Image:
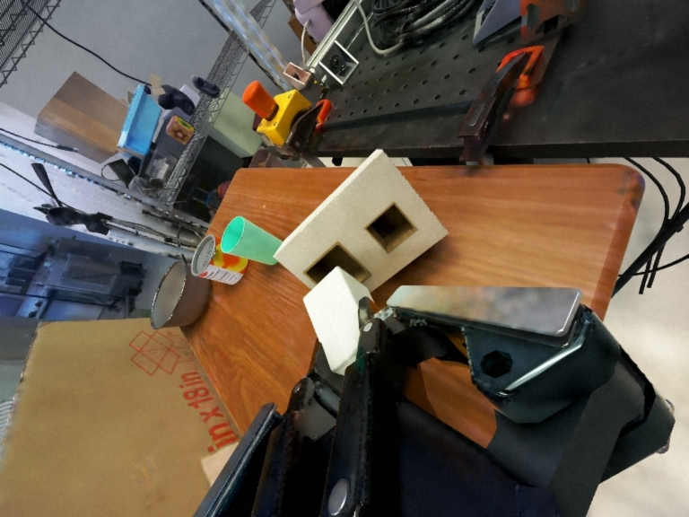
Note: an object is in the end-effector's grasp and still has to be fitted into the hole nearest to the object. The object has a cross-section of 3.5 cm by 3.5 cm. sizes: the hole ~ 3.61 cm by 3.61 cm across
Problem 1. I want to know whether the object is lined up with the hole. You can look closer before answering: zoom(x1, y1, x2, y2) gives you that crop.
zoom(260, 220, 410, 370)
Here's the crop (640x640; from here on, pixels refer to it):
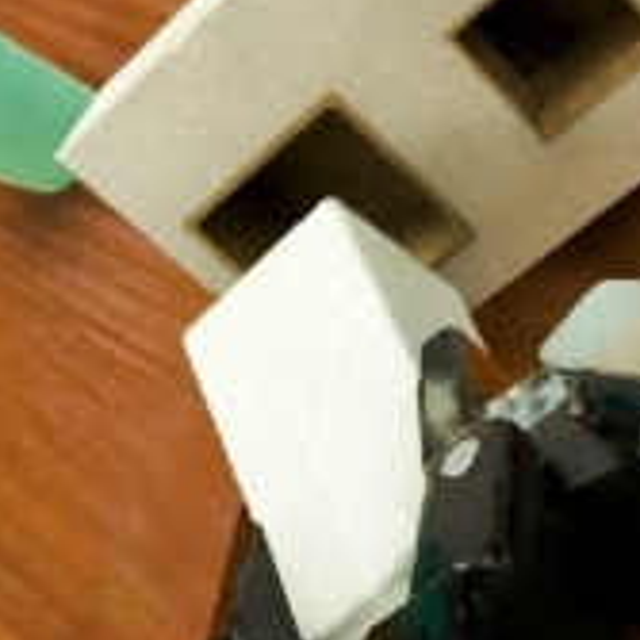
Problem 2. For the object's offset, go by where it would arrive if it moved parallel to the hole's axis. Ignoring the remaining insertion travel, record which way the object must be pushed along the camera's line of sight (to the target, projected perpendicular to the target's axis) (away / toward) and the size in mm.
Toward, 4.5 mm
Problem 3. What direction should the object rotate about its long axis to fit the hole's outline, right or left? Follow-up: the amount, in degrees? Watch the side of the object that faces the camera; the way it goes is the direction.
left, 1 deg
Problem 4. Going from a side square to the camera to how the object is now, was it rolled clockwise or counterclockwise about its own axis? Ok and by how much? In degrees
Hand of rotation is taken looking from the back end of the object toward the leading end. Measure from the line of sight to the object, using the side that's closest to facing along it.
counterclockwise, 25 deg
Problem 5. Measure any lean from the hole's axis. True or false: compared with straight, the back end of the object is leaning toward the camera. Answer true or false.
false
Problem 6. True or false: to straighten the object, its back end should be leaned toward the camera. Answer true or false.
true
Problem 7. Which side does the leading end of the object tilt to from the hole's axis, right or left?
left
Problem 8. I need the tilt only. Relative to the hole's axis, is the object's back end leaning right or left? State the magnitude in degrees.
right, 20 deg
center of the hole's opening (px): [329, 230]
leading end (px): [323, 309]
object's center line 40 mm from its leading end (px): [406, 497]
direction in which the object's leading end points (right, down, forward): [-0.32, -0.54, 0.78]
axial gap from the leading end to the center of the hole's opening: 19.8 mm
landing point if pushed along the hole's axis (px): [328, 251]
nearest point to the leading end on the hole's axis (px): [324, 287]
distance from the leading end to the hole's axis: 4.5 mm
